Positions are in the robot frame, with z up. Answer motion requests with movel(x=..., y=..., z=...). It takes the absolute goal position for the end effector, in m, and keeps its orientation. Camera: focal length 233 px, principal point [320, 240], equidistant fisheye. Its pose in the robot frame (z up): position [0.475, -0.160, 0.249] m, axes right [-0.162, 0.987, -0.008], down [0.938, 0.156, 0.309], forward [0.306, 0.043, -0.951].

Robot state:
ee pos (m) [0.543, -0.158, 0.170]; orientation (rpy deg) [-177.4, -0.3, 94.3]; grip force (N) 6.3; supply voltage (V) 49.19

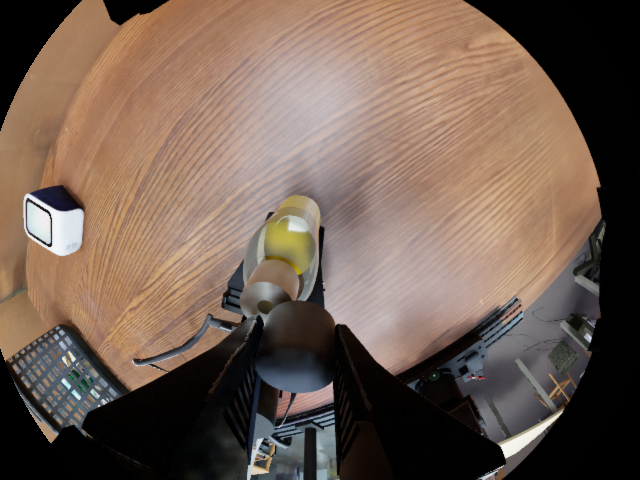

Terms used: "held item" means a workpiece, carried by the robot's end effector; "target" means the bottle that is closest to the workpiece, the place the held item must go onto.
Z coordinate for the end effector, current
0.170
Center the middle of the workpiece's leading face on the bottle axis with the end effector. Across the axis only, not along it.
movel(x=0.538, y=-0.175, z=0.170)
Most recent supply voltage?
49.19 V
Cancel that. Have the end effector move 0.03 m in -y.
movel(x=0.543, y=-0.188, z=0.170)
